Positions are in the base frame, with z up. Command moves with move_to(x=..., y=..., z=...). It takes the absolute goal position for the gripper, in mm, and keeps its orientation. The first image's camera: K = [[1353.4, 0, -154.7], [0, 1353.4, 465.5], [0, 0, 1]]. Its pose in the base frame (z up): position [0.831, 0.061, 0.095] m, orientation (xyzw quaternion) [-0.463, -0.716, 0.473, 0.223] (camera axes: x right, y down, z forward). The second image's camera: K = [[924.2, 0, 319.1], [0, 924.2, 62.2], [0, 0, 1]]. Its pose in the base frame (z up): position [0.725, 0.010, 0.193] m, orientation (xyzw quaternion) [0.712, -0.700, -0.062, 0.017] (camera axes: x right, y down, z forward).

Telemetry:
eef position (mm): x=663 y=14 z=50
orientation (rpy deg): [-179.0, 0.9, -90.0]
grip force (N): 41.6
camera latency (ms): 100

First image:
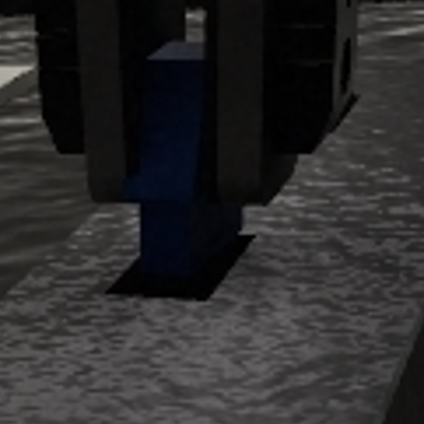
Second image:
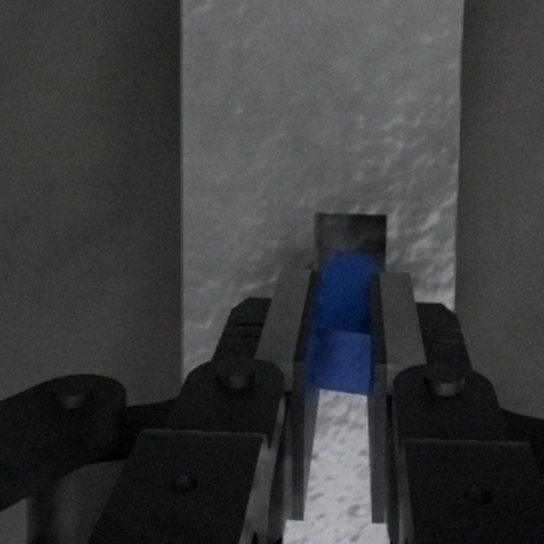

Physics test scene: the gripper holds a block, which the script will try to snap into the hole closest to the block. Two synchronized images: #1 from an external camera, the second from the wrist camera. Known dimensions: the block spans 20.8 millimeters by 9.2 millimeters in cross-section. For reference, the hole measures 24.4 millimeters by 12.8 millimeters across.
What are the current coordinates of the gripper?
x=663 y=14 z=50
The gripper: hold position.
move_to(x=663, y=14, z=50)
